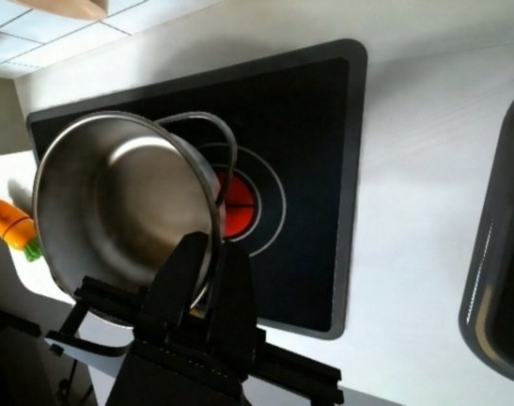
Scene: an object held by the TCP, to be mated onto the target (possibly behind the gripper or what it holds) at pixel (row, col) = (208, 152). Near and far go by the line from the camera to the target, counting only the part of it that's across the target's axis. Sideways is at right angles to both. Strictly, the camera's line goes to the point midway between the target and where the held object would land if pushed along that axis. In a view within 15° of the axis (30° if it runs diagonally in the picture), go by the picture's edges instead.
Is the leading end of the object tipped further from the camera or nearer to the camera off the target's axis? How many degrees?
6.3 degrees further
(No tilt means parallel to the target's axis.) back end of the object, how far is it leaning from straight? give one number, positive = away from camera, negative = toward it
-6.3°
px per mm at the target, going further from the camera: 0.9
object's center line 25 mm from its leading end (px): [133, 216]
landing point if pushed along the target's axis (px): [168, 197]
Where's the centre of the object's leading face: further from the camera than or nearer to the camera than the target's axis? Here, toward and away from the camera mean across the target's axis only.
nearer
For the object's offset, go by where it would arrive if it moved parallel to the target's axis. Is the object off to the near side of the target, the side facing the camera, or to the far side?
near
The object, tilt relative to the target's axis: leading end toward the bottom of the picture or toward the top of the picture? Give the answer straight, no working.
down
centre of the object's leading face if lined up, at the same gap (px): [134, 220]
